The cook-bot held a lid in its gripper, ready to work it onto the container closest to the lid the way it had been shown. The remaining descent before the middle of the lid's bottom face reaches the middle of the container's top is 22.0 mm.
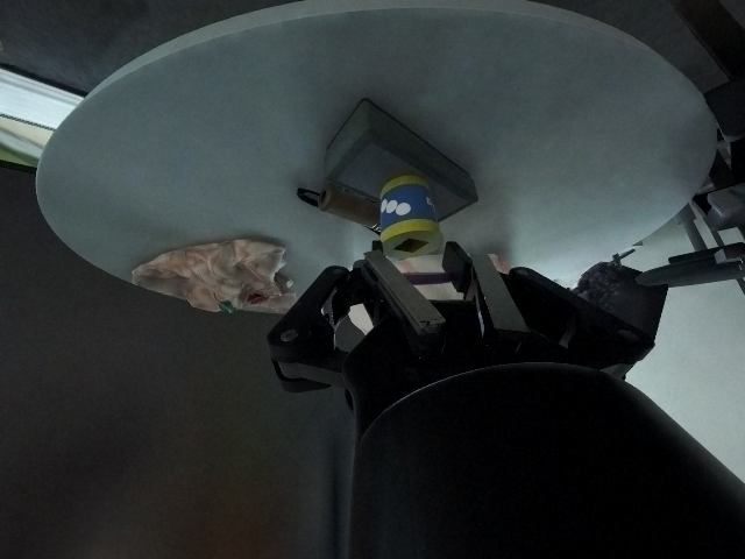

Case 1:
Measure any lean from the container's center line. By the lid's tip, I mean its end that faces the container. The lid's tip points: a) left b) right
b
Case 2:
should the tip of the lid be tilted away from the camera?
yes
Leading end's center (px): (414, 273)
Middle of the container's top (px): (410, 246)
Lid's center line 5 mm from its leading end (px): (414, 280)
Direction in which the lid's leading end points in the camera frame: [-0.04, -1.00, -0.05]
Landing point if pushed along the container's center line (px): (411, 245)
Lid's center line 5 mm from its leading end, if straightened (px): (415, 280)
